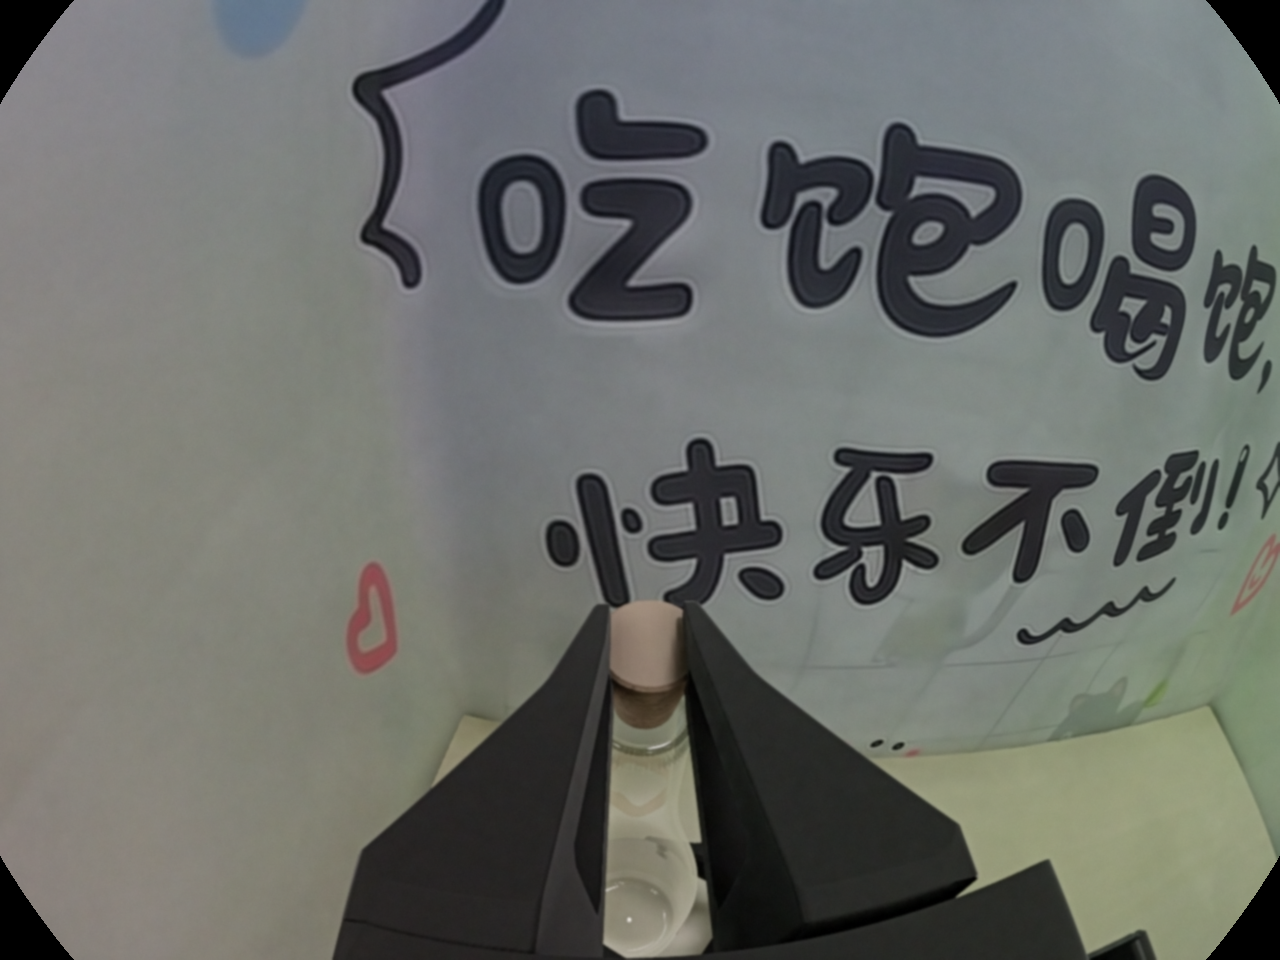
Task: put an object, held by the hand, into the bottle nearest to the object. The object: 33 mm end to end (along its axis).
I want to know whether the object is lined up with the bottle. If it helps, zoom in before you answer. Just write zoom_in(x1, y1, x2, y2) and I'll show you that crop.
zoom_in(480, 520, 710, 750)
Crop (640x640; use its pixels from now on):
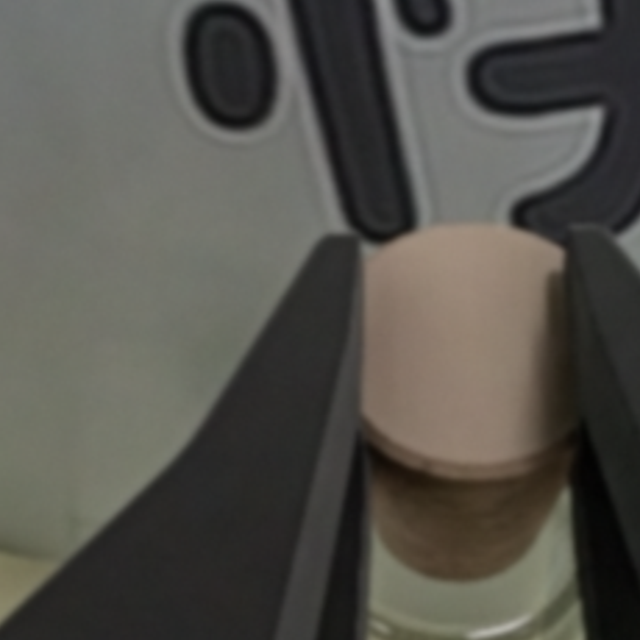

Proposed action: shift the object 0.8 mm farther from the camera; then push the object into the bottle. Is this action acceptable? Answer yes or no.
No. That move goes the wrong way. Swing the object's tail end 12° farther from the camera, pivoting on its leading end. Shift the object 0.8 mm closer to the camera. Then slide it straight in.
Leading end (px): [457, 505]
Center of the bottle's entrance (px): [454, 528]
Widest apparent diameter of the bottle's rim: 228 px
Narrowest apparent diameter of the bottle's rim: 181 px
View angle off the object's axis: 23°
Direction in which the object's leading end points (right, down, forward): [-0.03, 0.73, 0.68]
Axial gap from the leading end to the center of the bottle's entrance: 2.9 mm
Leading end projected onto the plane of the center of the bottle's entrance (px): [456, 521]
